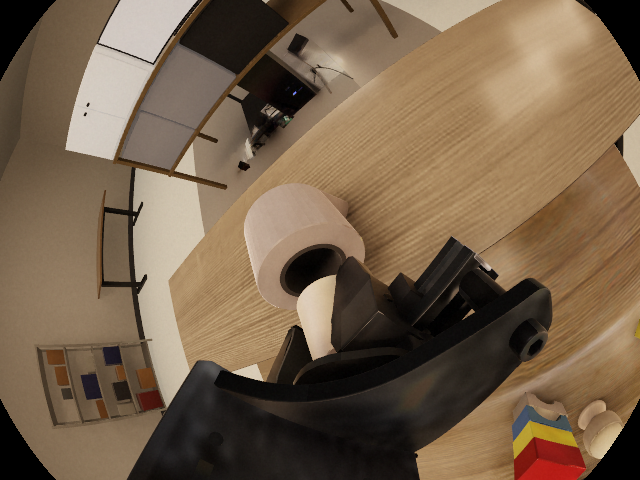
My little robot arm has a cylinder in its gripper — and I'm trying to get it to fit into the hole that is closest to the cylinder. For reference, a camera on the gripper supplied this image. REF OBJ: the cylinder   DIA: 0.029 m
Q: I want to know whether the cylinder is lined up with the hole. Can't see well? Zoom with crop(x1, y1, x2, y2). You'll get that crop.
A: crop(260, 210, 380, 330)
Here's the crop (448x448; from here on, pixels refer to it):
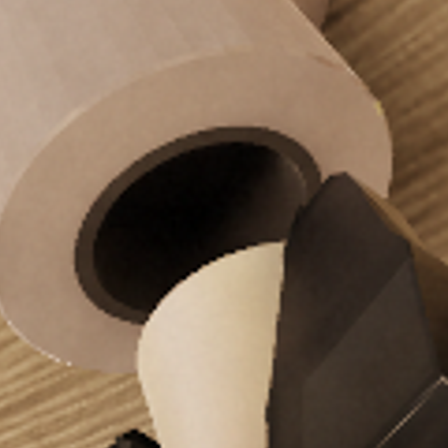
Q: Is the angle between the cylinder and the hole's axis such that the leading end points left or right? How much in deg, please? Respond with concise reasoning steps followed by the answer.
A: Leading end at [259, 336]
10 mm back along its center line: [288, 400]
If it were straight, that would be at [295, 402]
The difference has a component of 5.3 px left
At about 9.27 px/mm, that's 5.3 / 9.27 = 0.6 mm
Its rear end leans asin(0.6 / 10) = 3° that way, so its leading end points right
Answer: Right, 3 deg
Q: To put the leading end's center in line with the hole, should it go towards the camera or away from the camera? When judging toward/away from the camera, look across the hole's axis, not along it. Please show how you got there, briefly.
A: Leading end at [259, 336], hole at [203, 234]
Gap along the axis ≈ 19.9 mm
Pushed straight in, it lands at [198, 223]
Its miss has a component of 12.3 px towards the camera
Scale that way ≈ 5.09 px/mm
Offset = 12.3 / 5.09 = 2.4 mm
Answer: Away
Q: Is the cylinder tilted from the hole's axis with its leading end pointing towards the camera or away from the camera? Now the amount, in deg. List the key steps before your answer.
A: If it were straight, the cylinder would be seen about 56° from end-on
It's seen about 50° from end-on
Its rear end leans 56 - 50 = 6° towards the camera, so its leading end points away from the camera
Answer: Away, 6 deg
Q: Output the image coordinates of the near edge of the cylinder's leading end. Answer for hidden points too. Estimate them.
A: [217, 256]
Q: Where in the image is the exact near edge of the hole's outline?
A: [164, 161]
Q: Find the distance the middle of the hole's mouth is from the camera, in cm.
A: 12.1 cm
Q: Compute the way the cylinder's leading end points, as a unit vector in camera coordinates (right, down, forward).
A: [-0.28, -0.52, 0.81]
